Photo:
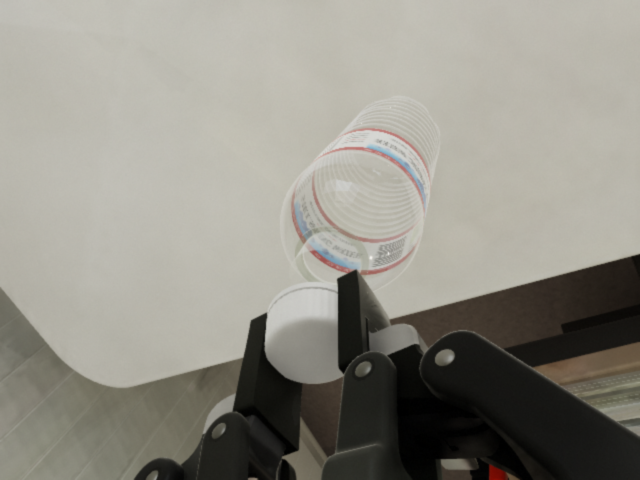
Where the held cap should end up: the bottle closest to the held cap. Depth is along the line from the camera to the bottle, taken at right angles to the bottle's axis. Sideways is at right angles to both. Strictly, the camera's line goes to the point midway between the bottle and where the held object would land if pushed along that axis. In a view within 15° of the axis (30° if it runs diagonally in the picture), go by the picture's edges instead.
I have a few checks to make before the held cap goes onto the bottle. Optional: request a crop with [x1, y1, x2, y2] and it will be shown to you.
[210, 180, 440, 410]
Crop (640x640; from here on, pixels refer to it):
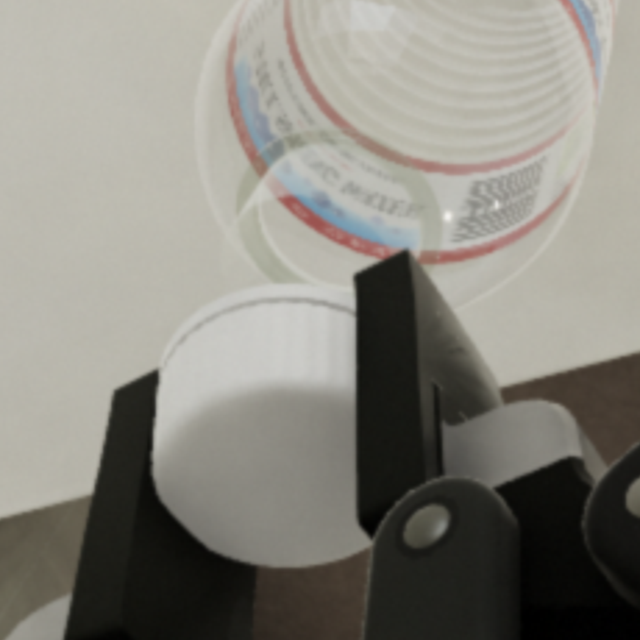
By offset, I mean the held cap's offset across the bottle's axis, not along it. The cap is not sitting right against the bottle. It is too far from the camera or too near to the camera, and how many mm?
Too near to the camera, by 5 mm.
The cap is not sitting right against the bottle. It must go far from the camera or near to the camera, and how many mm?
Far from the camera, by 5 mm.
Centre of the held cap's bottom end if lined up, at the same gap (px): [244, 396]
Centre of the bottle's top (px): [335, 226]
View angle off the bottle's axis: 34°
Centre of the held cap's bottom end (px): [286, 382]
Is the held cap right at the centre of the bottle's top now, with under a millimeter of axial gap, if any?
No
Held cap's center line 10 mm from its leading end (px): [286, 448]
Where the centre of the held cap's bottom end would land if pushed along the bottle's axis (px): [371, 212]
